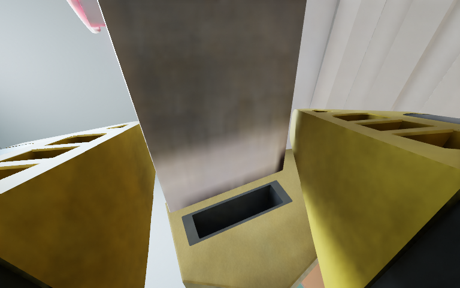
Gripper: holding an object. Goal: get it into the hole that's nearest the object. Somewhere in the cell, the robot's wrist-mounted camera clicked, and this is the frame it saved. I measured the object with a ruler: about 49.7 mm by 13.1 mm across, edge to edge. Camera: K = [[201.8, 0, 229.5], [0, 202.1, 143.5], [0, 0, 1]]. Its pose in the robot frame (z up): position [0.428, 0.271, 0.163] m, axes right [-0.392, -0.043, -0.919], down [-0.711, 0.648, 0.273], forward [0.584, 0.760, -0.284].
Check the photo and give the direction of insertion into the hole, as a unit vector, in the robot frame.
[-0.16, 0.99, 0.00]
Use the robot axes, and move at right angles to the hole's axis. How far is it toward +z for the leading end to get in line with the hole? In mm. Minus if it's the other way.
-8.4
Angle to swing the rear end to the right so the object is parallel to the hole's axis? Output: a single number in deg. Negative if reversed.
+1
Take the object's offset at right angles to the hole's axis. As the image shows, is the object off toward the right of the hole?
No
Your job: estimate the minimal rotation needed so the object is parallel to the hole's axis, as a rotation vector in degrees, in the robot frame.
[-1, 0, -6]
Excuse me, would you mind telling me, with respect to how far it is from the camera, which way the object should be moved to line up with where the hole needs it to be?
Farther from the camera
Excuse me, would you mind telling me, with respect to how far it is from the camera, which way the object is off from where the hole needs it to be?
Too near the camera
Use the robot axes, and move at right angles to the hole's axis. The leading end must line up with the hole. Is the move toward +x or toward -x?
+x
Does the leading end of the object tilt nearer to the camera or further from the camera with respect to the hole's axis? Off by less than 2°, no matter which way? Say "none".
Nearer
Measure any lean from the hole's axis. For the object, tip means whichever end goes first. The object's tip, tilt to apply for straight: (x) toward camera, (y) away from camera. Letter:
y
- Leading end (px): (225, 179)
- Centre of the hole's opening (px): (238, 208)
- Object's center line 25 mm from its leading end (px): (221, 129)
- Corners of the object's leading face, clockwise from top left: (164, 189), (266, 154), (283, 170), (170, 214)
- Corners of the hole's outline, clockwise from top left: (191, 215), (270, 184), (283, 202), (199, 239)
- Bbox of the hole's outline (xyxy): [191, 184, 283, 239]
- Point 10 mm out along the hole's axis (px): (238, 198)
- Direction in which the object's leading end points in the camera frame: [0.04, 0.82, 0.57]
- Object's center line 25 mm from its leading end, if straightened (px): (223, 133)
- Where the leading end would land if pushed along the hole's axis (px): (227, 220)
